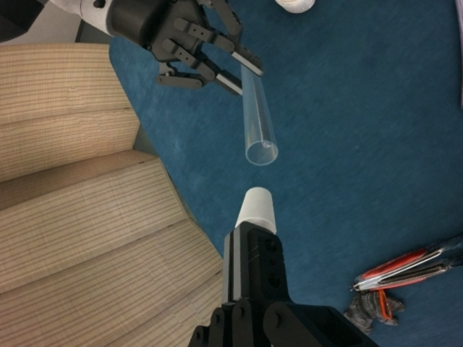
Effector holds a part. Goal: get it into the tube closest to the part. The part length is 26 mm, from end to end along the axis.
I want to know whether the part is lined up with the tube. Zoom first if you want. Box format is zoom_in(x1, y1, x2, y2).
zoom_in(180, 140, 310, 270)
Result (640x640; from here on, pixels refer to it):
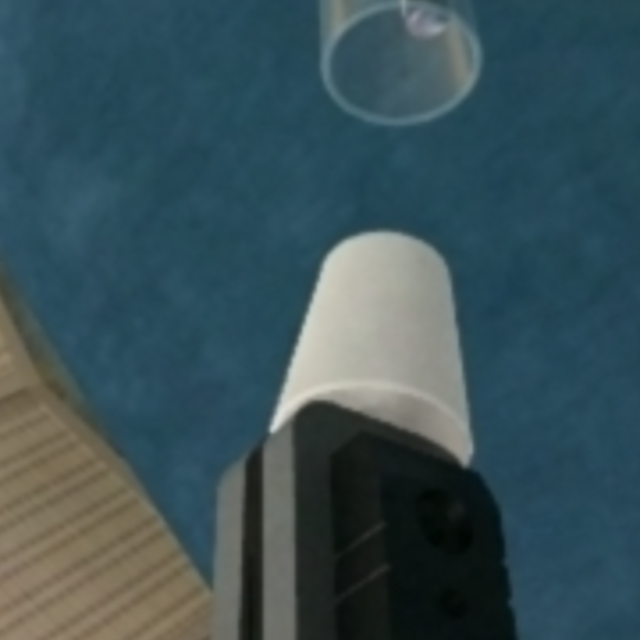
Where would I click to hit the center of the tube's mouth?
(402, 67)
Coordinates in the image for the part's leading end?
(385, 275)
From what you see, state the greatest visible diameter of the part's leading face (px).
129 px
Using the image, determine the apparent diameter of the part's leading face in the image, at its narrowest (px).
93 px
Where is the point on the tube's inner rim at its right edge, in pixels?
(473, 60)
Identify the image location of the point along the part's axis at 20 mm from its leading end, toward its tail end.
(374, 407)
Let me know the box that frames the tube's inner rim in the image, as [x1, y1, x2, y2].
[331, 9, 472, 120]
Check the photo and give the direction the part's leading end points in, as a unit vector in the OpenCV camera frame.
[0.15, -0.62, 0.77]
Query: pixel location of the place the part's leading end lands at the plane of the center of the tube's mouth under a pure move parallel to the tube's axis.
(373, 119)
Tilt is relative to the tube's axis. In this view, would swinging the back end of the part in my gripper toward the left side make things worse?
Yes
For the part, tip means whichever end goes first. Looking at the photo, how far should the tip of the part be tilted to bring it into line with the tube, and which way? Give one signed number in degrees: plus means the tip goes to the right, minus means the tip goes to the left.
-6°
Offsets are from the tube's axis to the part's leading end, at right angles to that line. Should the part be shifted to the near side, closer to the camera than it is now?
Yes
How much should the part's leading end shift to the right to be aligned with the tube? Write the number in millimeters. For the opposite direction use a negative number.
+4.6
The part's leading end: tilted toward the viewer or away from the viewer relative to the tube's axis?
away
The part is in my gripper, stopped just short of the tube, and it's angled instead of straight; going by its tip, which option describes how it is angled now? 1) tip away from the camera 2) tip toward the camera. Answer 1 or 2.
1
